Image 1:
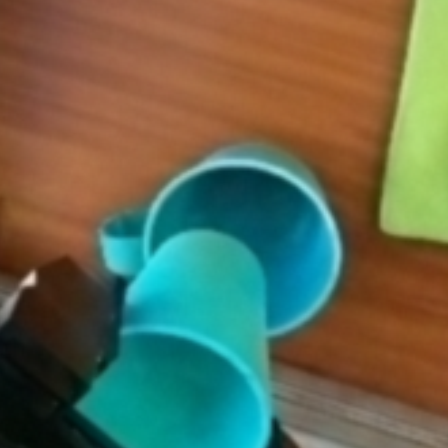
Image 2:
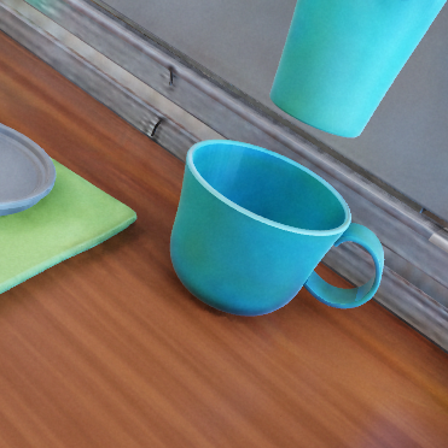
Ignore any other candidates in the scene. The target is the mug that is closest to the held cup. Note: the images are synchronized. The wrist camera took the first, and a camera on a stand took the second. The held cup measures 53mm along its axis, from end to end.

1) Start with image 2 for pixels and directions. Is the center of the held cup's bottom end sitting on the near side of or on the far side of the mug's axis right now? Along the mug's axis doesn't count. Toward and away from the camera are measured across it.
near side
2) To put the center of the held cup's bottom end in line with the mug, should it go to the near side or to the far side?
far side
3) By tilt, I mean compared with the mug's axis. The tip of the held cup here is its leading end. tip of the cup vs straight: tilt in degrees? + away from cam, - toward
-3°
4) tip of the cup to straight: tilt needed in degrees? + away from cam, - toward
+3°
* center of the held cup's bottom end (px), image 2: (313, 116)
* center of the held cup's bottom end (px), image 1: (206, 280)
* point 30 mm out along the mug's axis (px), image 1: (223, 304)
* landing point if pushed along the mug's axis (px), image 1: (223, 237)
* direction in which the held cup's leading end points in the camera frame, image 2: [-0.36, 0.82, 0.44]
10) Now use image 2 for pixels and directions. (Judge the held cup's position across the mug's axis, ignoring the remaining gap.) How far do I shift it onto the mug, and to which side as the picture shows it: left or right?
3.6 mm to the left
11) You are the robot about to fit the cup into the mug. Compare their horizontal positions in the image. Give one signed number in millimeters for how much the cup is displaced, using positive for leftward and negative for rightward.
-3.6 mm
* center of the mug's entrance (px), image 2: (271, 182)
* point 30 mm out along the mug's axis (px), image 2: (308, 99)
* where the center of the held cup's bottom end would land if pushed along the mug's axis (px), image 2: (278, 193)
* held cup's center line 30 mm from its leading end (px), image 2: (357, 19)
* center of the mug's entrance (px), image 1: (239, 255)
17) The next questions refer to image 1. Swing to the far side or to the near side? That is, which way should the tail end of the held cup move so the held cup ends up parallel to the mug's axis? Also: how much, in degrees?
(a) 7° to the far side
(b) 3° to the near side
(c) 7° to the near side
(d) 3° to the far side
b
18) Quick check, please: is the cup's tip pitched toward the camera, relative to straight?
Yes
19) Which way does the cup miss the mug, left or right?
left
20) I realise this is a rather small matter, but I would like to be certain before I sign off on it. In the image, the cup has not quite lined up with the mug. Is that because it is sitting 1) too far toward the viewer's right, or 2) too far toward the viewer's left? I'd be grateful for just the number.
2
